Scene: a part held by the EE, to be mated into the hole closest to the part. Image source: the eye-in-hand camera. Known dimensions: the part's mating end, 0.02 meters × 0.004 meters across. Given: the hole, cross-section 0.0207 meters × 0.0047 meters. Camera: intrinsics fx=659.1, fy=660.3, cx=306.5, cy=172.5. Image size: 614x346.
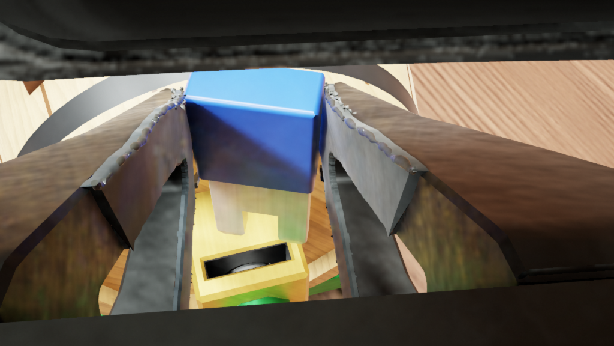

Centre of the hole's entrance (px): (247,258)
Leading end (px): (263,235)
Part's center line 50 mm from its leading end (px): (254,87)
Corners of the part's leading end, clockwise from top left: (223,223), (306,235), (304,247), (220,235)
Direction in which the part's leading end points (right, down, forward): [-0.03, 0.56, 0.83]
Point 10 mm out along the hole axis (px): (244,239)

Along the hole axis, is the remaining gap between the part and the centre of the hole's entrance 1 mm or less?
No
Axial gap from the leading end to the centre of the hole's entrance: 15.2 mm
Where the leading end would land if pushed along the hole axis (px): (265,265)
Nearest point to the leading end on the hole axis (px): (243,228)

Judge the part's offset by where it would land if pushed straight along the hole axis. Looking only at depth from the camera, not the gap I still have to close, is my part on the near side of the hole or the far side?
It's on the near side.

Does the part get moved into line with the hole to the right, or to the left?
left

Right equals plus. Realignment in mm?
-4.3 mm

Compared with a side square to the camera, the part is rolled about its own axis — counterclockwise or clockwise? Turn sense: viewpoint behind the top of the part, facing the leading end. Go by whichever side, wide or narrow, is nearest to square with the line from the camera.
Clockwise

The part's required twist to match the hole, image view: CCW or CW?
CCW

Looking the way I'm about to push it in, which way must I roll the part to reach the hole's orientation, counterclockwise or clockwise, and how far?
Counterclockwise, 23.4°.
